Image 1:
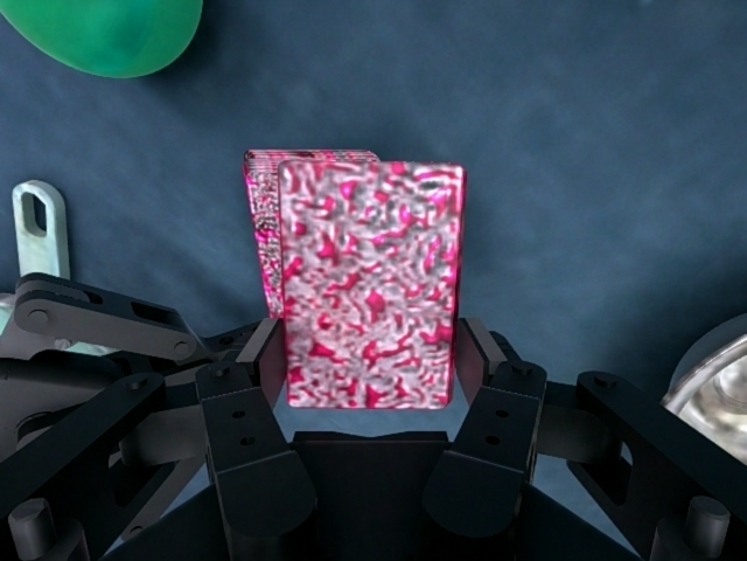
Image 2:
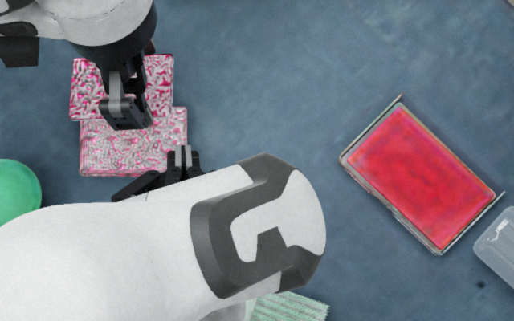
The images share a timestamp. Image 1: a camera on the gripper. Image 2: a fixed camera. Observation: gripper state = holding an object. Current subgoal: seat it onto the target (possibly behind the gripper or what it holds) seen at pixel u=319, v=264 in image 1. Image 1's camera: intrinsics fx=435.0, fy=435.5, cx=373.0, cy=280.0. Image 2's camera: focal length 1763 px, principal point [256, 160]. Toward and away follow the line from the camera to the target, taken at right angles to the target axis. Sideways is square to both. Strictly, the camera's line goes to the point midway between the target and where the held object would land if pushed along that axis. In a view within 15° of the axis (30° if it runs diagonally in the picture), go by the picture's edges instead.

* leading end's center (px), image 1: [374, 293]
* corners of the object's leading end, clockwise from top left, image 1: [283, 163], [467, 164], [452, 404], [295, 403]
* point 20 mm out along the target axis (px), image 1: [307, 285]
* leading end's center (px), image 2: [122, 87]
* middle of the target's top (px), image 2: [136, 138]
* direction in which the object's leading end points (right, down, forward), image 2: [0.13, 0.38, 0.92]
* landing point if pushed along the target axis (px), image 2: [122, 101]
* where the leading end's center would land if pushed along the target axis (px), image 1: [389, 242]
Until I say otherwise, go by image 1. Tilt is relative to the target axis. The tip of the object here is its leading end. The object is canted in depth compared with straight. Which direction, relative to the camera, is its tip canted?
Away from the camera
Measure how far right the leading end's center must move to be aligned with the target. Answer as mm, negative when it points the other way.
-25
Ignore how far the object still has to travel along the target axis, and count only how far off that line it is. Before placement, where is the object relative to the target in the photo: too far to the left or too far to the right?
It's too far to the right.
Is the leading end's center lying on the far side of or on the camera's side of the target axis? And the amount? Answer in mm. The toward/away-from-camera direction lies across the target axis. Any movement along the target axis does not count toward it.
camera's side, 25 mm
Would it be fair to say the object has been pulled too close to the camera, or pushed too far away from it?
pulled
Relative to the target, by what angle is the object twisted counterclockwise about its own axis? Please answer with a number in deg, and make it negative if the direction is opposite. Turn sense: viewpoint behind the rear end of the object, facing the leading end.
-1
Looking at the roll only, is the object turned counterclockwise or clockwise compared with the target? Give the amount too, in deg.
clockwise, 1°
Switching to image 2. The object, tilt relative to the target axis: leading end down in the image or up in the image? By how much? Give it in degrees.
down, 9°
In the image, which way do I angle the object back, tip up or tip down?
Tip up
